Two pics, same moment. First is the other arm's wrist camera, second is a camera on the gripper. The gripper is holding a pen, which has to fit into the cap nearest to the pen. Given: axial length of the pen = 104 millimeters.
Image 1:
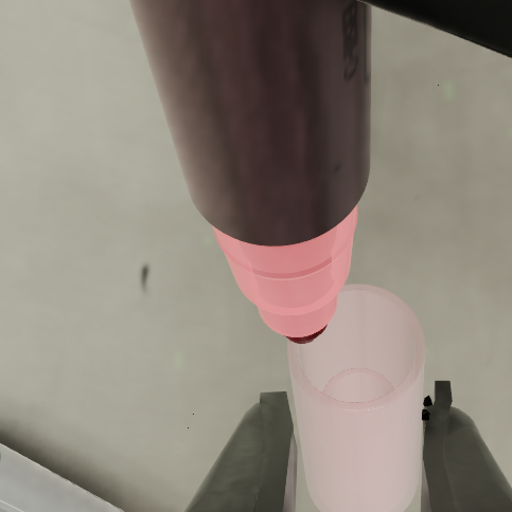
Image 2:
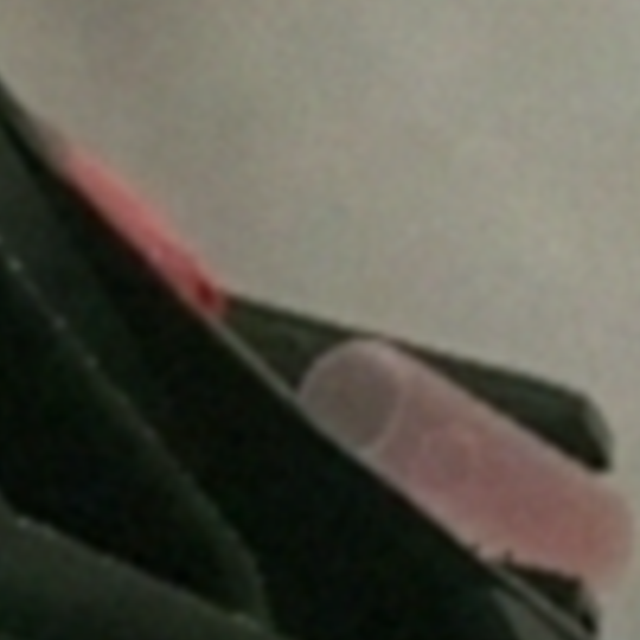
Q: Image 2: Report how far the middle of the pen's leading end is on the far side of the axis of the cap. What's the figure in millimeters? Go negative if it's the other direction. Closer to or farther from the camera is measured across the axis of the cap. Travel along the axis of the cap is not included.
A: 5.9
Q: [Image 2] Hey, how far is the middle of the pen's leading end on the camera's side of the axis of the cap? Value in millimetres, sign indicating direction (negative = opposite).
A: -5.9
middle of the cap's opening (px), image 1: [356, 345]
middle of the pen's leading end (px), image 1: [305, 332]
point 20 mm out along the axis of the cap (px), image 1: [351, 246]
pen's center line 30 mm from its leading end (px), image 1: [278, 133]
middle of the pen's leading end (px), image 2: [216, 315]
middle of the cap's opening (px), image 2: [349, 403]
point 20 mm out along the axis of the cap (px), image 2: [213, 315]
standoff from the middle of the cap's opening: 14.1 mm
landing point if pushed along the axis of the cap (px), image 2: [310, 375]
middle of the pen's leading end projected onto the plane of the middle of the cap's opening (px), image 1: [314, 394]
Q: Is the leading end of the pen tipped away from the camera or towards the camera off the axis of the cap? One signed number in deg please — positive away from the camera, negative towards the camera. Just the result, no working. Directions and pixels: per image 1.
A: 0
